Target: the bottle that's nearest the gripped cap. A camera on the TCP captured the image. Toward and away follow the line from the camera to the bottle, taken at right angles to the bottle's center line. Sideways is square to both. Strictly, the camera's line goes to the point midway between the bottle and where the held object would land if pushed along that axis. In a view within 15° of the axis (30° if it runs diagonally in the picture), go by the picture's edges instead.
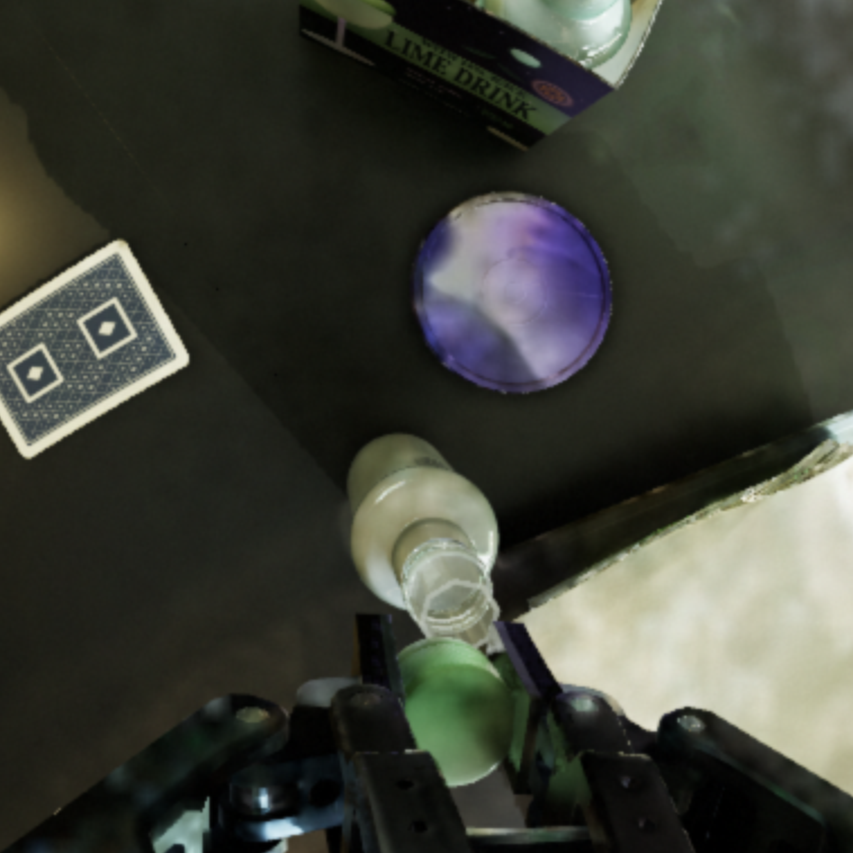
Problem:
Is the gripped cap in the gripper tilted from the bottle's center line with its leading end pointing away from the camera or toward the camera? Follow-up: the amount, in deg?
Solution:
Away, 9 deg
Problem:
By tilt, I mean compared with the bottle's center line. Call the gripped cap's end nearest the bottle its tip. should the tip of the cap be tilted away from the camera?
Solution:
no
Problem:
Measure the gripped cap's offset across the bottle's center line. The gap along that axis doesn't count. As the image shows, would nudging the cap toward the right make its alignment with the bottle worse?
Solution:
No
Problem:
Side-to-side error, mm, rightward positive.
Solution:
-10.7 mm
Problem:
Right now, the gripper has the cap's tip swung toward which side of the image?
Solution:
Left
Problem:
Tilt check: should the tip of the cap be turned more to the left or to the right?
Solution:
right
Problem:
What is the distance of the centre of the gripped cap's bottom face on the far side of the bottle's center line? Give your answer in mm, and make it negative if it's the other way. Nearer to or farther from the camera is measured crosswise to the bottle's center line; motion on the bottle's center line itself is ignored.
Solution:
1.9
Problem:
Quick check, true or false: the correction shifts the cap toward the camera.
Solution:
True
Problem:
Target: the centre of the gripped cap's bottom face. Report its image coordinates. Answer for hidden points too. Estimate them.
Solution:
[437, 692]
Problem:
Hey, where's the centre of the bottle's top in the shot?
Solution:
[459, 617]
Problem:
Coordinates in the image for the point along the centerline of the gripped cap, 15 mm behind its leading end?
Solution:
[448, 714]
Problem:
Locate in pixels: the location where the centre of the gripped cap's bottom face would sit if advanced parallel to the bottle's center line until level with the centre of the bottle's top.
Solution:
[422, 639]
